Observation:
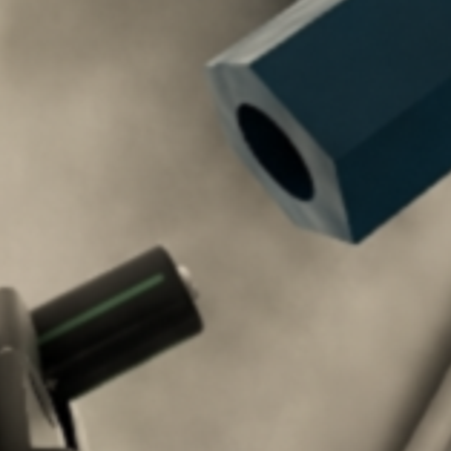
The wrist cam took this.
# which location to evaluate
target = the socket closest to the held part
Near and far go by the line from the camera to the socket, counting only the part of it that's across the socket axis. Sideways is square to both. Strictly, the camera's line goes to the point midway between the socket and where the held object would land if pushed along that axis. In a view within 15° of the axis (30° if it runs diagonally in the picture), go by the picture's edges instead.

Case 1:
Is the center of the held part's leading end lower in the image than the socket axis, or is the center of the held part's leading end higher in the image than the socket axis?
Lower

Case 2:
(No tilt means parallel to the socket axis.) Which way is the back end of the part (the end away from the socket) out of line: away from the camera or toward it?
Away from the camera

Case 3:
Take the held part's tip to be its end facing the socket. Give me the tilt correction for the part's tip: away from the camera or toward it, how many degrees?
Away from the camera, 8°
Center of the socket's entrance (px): (274, 152)
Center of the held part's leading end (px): (191, 281)
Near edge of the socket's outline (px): (289, 138)
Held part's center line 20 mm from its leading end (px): (69, 343)
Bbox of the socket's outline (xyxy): [236, 103, 314, 201]
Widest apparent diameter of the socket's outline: 119 px
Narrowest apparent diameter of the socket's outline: 39 px
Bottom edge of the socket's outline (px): (310, 200)
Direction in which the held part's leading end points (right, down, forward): [0.90, -0.44, 0.07]
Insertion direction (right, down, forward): [0.81, -0.53, 0.23]
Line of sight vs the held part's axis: 87°
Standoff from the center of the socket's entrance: 22.1 mm
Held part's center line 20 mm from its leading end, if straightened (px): (79, 364)
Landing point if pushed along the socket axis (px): (306, 195)
